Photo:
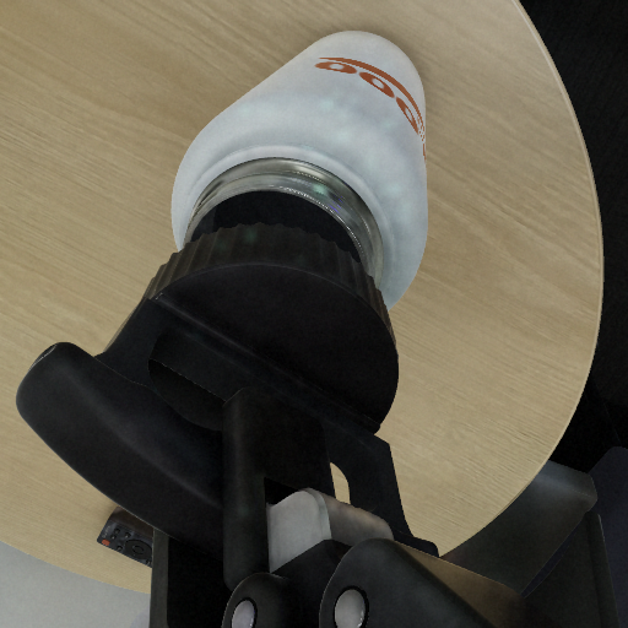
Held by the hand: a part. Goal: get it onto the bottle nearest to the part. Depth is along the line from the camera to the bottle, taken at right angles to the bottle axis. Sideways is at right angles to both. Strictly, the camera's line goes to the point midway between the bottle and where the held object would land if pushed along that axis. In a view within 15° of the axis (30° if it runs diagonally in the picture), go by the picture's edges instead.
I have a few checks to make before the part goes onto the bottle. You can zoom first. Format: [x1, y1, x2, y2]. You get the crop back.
[40, 150, 430, 540]
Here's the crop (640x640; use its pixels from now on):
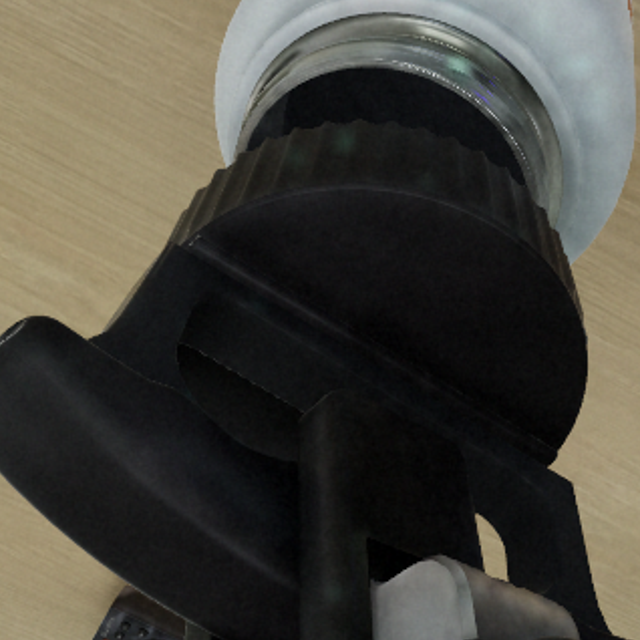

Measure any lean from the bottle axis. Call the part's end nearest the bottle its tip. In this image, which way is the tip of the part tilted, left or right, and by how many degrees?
Left, 11 degrees

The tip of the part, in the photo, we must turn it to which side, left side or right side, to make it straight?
right

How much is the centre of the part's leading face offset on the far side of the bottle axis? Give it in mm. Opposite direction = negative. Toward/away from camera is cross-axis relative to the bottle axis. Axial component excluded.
6.2

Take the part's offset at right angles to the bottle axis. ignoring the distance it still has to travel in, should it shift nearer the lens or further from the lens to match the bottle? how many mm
nearer the lens, 6.2 mm
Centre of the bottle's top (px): x=382, y=210
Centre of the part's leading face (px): x=369, y=304
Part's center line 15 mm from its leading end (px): x=365, y=360
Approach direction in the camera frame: [0.16, -0.52, 0.84]
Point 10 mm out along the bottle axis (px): x=369, y=238
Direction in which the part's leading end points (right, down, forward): [-0.03, -0.55, 0.83]
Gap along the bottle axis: 19.1 mm
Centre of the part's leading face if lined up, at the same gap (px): x=357, y=265
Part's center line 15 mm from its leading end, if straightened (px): x=346, y=357
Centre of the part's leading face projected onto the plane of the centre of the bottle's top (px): x=393, y=247
